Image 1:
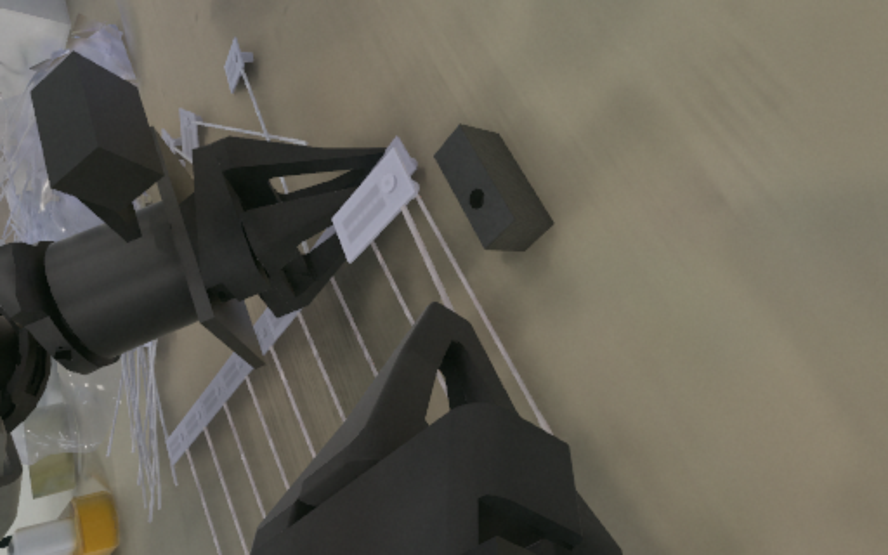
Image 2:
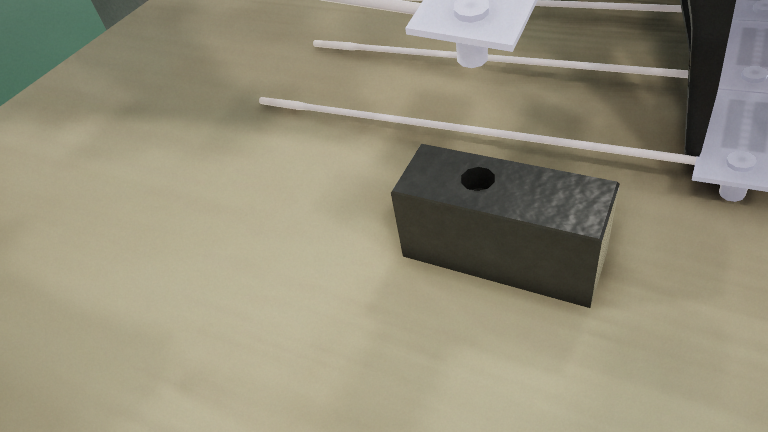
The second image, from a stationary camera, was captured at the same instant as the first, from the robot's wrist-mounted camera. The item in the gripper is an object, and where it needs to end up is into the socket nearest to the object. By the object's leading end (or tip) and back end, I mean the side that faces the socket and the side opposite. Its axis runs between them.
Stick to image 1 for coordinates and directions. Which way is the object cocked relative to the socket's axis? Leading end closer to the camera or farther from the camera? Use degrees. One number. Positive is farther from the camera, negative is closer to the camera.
1
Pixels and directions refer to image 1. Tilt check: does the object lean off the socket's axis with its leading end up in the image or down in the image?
Down
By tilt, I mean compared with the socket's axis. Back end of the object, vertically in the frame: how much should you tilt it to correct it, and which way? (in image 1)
6°, down
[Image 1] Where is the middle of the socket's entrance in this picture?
(476,198)
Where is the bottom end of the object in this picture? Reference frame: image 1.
(412,189)
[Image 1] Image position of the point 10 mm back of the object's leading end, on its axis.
(391,184)
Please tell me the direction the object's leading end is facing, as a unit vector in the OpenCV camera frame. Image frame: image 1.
[0.67, 0.09, 0.73]
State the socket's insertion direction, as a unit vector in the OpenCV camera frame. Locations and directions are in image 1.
[0.71, -0.01, 0.71]
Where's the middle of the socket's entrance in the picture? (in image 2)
(477,178)
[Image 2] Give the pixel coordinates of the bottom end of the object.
(472,57)
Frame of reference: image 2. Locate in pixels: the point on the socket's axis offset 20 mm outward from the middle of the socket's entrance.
(474,110)
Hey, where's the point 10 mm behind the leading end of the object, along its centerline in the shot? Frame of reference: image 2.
(471,14)
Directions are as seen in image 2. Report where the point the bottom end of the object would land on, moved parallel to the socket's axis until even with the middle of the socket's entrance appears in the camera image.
(477,179)
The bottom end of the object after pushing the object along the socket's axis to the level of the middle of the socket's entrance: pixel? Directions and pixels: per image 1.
(477,198)
